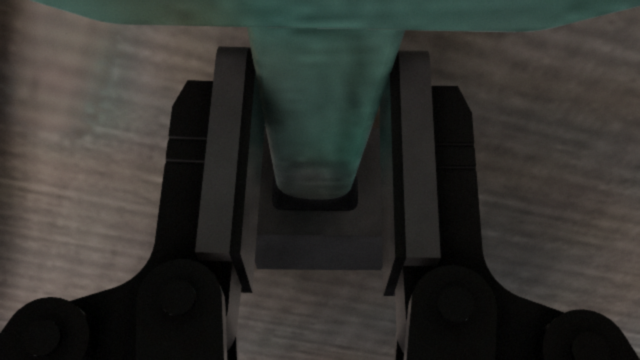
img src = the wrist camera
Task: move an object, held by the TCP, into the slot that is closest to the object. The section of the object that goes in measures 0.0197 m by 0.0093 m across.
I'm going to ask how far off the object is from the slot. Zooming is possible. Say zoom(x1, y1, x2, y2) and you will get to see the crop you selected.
zoom(240, 40, 430, 230)
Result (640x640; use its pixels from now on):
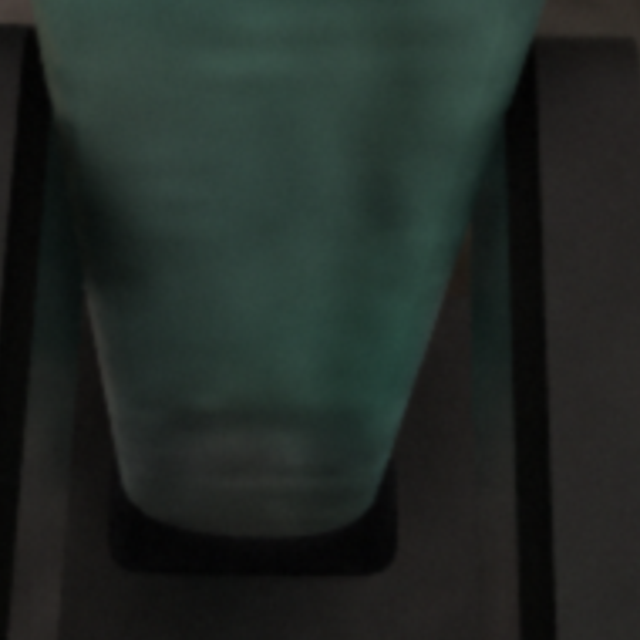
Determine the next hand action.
Shift the object 1.7 mm nearer to the camera. Then guide it straight in.
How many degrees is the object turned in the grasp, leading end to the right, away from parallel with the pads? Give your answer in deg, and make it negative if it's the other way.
-2
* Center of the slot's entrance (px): [253, 506]
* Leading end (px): [251, 483]
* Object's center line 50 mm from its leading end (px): [271, 173]
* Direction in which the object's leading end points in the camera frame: [-0.03, 0.34, 0.94]
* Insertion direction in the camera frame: [-0.01, 0.34, 0.94]
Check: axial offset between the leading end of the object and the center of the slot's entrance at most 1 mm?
Yes
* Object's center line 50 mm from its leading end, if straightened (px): [258, 174]
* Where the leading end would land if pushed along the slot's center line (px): [251, 483]
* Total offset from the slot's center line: 1.7 mm
